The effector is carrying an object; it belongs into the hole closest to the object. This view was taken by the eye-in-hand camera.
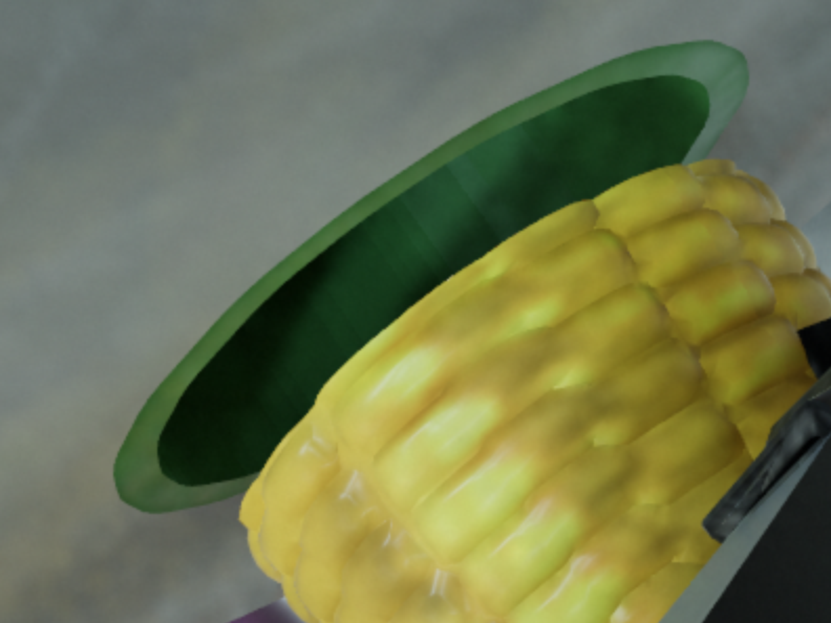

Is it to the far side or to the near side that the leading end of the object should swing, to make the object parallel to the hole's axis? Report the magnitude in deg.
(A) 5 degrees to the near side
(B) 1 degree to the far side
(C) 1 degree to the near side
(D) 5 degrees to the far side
A
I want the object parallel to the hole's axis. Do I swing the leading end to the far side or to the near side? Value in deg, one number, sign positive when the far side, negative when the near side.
-5
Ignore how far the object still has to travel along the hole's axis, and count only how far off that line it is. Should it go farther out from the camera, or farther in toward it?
Farther in toward the camera, 4.2 mm.
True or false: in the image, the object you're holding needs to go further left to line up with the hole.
True
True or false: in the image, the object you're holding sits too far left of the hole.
False
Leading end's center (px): (501, 366)
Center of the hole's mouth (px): (436, 292)
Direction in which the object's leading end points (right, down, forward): [-0.56, -0.76, 0.33]
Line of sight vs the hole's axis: 76 degrees
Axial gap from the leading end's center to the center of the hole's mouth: 5.4 mm
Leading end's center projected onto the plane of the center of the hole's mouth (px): (454, 299)
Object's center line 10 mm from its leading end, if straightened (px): (592, 494)
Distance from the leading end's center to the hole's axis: 4.2 mm
